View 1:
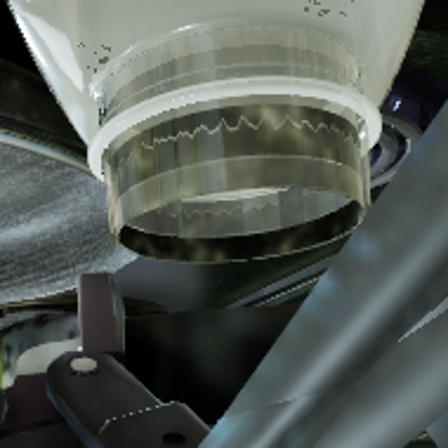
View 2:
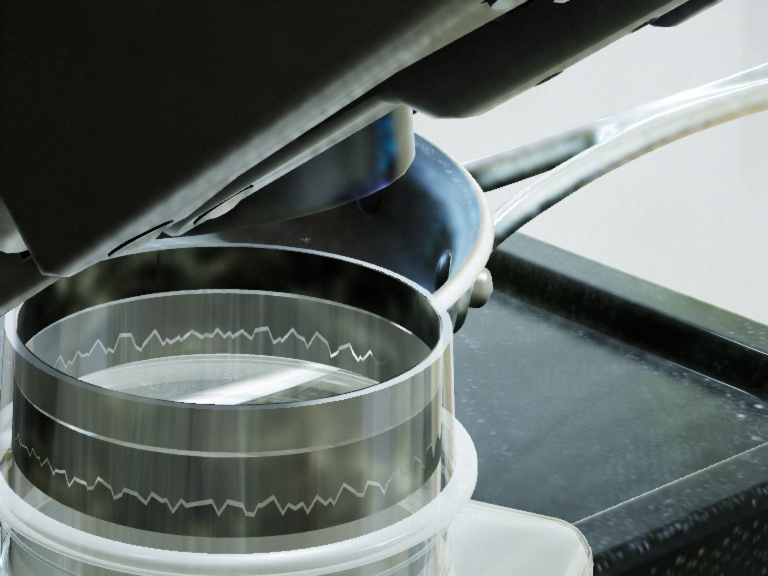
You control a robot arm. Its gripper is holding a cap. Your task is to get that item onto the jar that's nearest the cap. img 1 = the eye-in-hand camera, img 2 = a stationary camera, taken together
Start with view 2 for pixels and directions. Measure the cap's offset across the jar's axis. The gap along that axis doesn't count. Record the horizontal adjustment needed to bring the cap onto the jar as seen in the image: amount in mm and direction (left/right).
7.6 mm right
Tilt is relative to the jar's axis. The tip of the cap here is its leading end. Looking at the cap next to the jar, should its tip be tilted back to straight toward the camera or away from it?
Its tip should be tilted back away from the camera.
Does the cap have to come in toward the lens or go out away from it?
in
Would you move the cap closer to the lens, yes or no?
Yes
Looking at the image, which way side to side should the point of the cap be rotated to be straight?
Left
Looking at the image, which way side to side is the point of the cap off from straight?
Right
